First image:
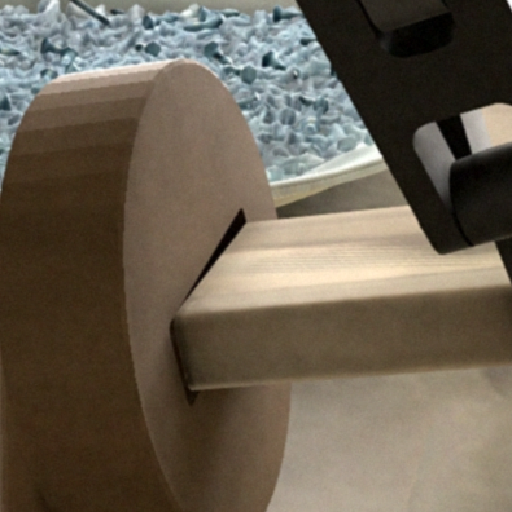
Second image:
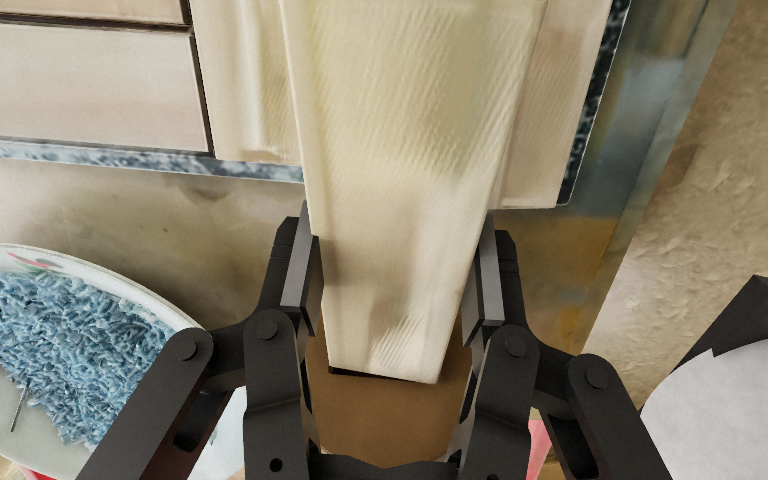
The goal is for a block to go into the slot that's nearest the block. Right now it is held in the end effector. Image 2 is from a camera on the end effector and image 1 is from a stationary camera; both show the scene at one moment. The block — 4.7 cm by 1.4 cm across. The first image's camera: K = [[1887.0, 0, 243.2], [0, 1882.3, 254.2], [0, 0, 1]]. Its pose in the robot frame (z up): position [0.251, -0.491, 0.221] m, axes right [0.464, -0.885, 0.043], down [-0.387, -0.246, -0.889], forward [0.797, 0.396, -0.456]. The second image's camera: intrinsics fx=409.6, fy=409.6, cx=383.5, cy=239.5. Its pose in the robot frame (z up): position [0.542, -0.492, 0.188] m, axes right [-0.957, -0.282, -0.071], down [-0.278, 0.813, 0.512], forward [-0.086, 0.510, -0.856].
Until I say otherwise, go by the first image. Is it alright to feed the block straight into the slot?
Not yet. Twist the block 5° counterclockwise, as seen from its back end. Then guide it straight in.
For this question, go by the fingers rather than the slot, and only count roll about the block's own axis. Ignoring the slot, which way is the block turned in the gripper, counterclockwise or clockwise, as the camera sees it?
It's turned clockwise in the gripper.
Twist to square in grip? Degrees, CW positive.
-6°
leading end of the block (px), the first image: (219, 302)
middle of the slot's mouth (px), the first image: (217, 302)
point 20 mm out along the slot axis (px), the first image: (326, 292)
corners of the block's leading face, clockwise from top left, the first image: (246, 220), (261, 289), (188, 394), (171, 317)
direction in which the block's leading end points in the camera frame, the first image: [-0.94, 0.10, 0.32]
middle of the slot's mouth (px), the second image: (385, 361)
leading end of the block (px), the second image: (384, 360)
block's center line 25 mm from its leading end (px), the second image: (386, 331)
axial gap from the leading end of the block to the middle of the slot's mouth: 0.2 mm
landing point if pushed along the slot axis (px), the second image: (384, 361)
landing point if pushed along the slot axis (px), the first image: (218, 302)
